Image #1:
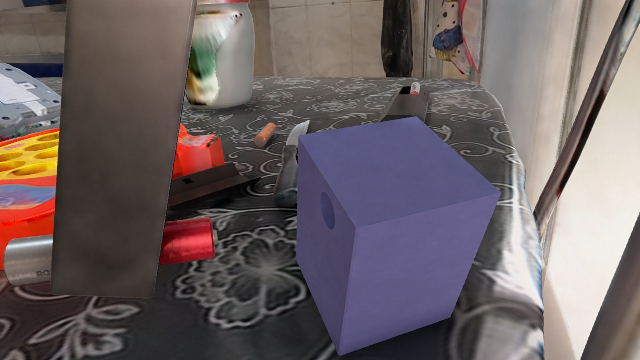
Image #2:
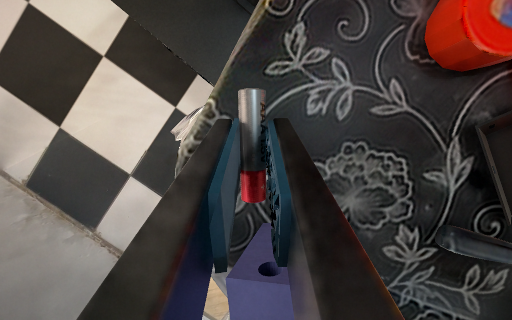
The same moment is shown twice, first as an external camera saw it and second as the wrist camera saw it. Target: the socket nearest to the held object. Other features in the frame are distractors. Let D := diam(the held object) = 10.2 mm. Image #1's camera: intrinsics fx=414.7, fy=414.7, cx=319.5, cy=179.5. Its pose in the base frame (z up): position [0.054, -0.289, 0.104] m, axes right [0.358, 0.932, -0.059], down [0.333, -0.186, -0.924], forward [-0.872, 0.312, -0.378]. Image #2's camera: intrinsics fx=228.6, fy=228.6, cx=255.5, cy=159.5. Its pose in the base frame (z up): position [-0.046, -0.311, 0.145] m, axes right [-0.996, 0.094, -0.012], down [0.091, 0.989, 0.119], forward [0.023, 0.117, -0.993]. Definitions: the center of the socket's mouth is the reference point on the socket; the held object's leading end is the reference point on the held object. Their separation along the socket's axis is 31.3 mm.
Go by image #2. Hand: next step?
Tilt the held object's tail end 5° left and 4° away from the camera, pivoting on its leading end. Move the held object 4 mm right and 2 mm away from the camera. Then slide it straight in.
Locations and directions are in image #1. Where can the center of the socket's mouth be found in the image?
(327, 210)
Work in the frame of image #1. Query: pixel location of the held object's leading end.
(217, 236)
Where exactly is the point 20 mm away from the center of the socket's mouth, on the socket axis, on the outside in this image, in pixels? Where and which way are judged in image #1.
(258, 226)
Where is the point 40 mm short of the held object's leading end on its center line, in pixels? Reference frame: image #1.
(34, 259)
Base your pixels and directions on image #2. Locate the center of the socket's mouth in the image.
(270, 268)
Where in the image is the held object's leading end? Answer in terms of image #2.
(253, 201)
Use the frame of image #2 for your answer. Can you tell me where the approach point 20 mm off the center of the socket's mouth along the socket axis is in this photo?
(266, 224)
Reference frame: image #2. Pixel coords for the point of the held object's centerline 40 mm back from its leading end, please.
(252, 101)
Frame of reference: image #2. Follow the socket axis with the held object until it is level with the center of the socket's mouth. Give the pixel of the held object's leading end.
(260, 272)
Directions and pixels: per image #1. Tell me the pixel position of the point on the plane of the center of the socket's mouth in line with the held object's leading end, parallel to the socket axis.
(332, 210)
